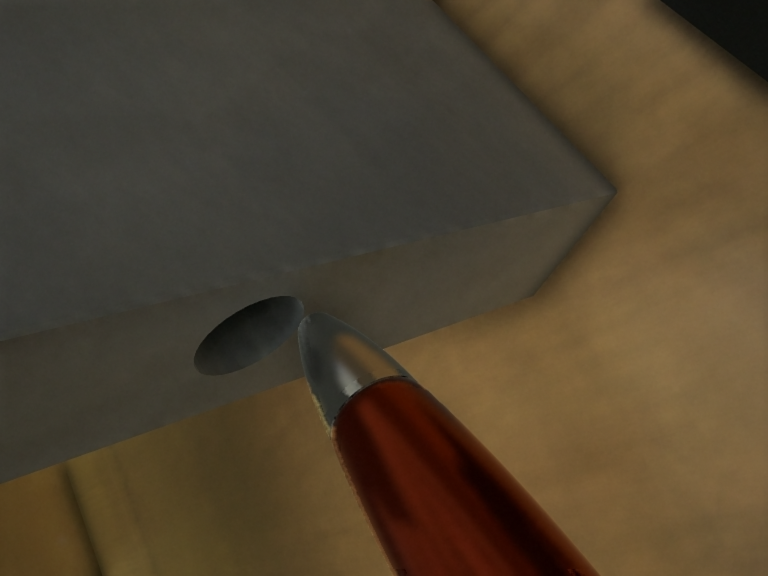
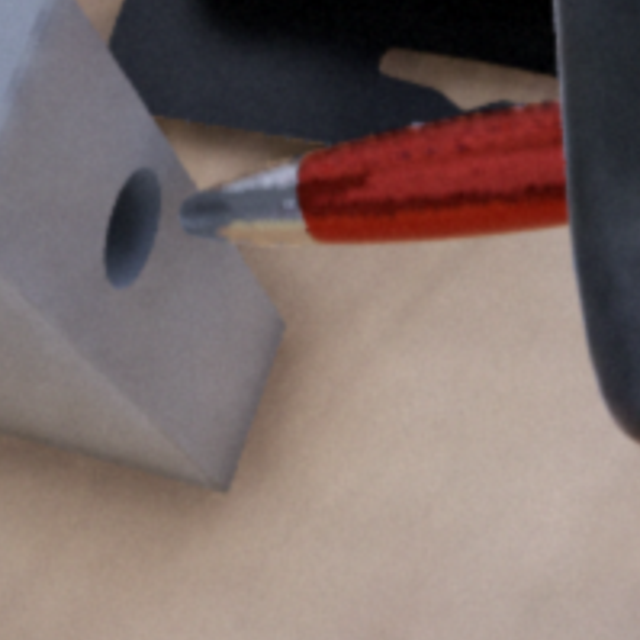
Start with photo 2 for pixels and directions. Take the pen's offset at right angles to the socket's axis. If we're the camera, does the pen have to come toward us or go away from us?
toward us

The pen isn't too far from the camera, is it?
Yes, it is.

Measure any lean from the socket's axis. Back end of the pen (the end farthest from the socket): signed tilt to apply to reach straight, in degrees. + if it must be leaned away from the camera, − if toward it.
7°

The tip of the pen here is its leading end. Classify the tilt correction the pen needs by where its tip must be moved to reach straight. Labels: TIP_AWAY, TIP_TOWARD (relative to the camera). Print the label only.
TIP_TOWARD

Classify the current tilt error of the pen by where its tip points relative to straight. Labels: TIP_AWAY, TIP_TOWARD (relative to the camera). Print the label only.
TIP_AWAY

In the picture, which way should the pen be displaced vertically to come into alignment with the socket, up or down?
Down

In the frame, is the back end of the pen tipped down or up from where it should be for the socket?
up
